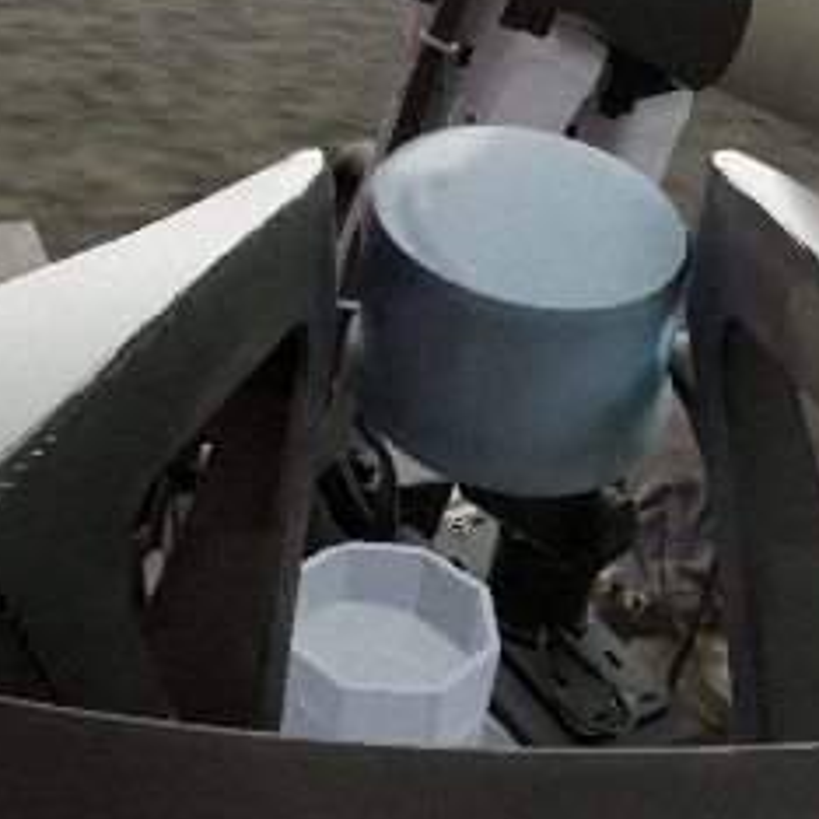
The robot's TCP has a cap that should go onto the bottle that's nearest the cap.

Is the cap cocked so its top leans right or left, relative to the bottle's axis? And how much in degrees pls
0 degrees
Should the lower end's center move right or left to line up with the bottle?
left
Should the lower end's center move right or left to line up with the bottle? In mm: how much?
8 mm left
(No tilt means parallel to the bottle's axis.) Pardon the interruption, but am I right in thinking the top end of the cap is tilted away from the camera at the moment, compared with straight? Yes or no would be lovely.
No
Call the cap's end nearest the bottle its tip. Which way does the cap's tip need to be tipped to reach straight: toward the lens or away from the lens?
Toward the lens, by 15°.
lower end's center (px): x=509, y=372
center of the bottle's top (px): x=390, y=611
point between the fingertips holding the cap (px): x=517, y=202
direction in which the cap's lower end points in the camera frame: [-0.20, 0.77, 0.60]
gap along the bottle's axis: 35 mm
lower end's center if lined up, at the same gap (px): x=430, y=356
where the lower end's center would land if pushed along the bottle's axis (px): x=457, y=624
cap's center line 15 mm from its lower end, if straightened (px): x=537, y=238
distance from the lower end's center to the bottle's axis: 8 mm
